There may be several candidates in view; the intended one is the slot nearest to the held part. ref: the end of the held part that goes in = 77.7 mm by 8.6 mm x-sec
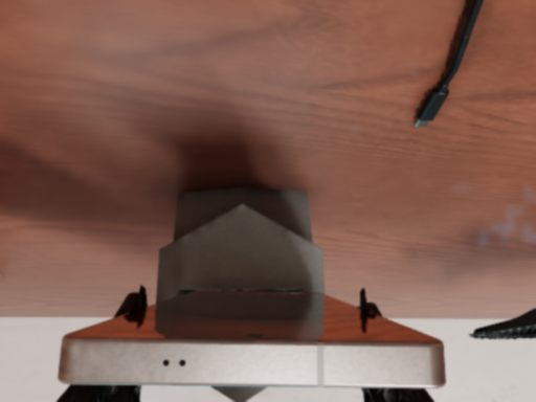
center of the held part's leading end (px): [257, 298]
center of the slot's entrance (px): [241, 297]
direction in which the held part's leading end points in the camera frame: [-0.02, 0.18, 0.98]
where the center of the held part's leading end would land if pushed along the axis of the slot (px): [257, 298]

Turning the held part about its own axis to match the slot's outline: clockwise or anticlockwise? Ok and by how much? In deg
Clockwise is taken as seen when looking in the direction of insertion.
1 degree anticlockwise

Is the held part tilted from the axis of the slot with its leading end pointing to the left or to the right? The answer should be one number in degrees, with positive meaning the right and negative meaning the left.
0

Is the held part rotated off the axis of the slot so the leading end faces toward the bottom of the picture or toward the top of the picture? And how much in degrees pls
5 degrees up

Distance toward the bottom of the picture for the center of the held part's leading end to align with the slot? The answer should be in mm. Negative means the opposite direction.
-0.4
